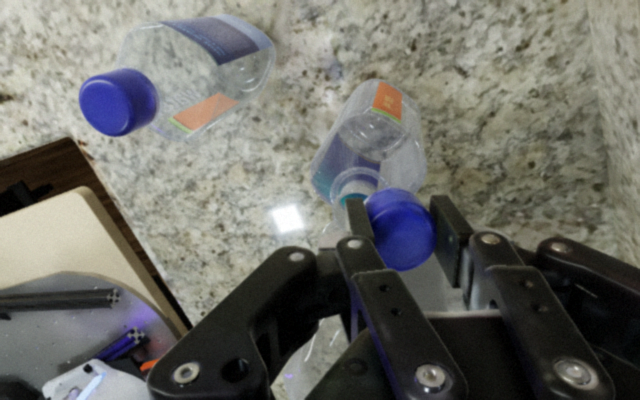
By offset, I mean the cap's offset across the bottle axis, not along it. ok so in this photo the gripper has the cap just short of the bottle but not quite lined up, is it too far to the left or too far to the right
too far to the right

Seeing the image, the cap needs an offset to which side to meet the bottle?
The left

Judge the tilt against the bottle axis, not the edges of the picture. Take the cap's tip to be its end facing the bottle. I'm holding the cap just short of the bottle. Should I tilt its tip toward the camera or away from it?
Toward the camera.

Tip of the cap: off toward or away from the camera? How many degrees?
Away, 12°

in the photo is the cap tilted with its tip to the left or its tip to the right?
left

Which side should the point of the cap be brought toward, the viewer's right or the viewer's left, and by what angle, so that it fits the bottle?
The viewer's right, 10°

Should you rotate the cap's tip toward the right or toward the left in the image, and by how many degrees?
Toward the right, 10°

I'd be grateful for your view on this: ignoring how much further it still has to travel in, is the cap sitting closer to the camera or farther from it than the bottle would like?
closer
